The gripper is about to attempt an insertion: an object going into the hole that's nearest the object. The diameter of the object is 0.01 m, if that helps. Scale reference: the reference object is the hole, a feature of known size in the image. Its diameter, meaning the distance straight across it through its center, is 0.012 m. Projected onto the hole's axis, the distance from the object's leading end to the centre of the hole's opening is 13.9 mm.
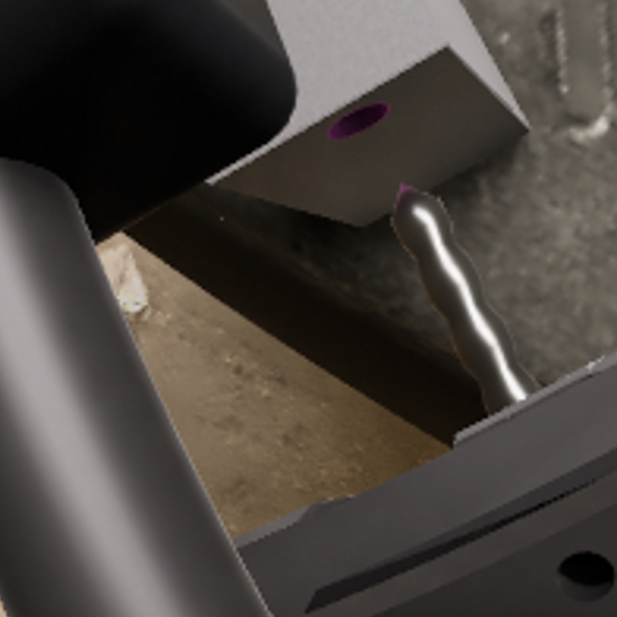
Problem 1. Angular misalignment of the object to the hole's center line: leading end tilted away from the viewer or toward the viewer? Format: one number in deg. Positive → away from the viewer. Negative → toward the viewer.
+1

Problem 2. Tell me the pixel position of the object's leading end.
(401, 183)

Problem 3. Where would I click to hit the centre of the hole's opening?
(358, 121)

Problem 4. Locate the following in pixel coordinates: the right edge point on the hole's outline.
(387, 106)

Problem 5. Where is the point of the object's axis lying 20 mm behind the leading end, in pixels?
(451, 281)

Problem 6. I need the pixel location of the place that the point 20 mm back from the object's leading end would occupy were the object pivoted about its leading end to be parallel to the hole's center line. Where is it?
(451, 281)

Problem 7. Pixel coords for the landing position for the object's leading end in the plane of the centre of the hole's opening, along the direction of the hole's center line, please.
(367, 116)
